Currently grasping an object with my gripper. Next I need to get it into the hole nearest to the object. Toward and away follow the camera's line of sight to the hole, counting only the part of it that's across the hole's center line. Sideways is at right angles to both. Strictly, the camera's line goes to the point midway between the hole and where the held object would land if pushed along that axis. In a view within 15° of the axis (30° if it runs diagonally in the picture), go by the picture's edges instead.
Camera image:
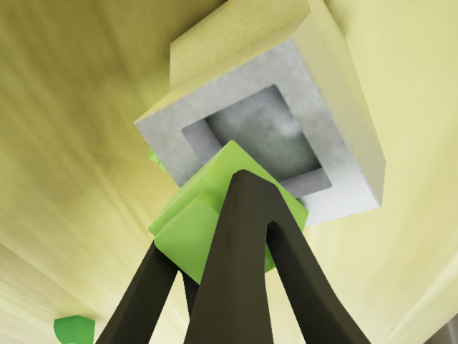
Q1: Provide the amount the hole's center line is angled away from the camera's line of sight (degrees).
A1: 35

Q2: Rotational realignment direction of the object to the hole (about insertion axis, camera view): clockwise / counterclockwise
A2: clockwise

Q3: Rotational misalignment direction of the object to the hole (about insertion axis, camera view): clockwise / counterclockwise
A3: counterclockwise

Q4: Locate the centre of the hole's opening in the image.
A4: [254, 157]

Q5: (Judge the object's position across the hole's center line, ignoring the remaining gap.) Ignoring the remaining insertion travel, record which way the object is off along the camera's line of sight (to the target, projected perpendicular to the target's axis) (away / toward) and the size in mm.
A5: Away, 17 mm

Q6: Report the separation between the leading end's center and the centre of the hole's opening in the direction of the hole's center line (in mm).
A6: 1

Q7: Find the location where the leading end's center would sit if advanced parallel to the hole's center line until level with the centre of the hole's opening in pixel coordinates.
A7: [239, 200]

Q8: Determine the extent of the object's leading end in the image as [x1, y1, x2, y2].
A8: [174, 138, 310, 255]

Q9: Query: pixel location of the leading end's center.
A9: [238, 202]

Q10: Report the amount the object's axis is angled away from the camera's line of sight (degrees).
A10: 41

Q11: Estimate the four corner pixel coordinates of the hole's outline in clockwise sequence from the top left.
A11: [179, 129], [275, 82], [333, 186], [237, 216]
